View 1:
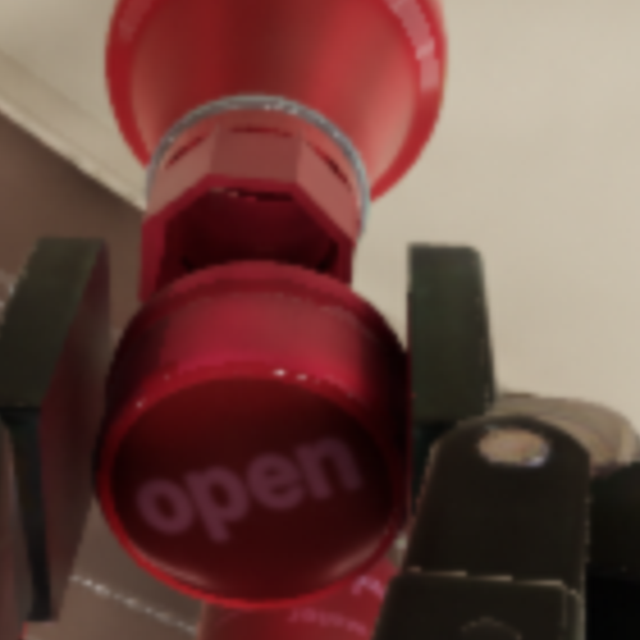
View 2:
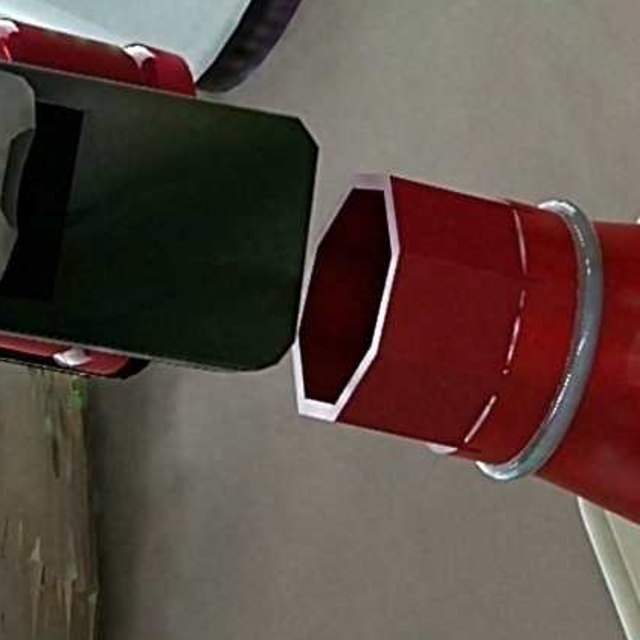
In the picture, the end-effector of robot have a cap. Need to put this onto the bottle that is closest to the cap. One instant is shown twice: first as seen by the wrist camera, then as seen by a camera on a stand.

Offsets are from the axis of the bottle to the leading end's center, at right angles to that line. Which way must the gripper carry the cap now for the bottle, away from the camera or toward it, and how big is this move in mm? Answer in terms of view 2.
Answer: Toward the camera, 3.1 mm.
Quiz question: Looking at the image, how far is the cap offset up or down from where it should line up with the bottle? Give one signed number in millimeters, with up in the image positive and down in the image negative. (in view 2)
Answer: +2.9 mm
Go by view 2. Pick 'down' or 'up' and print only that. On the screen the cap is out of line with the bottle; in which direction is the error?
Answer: up
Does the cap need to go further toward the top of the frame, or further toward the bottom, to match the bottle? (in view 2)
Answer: Further toward the bottom
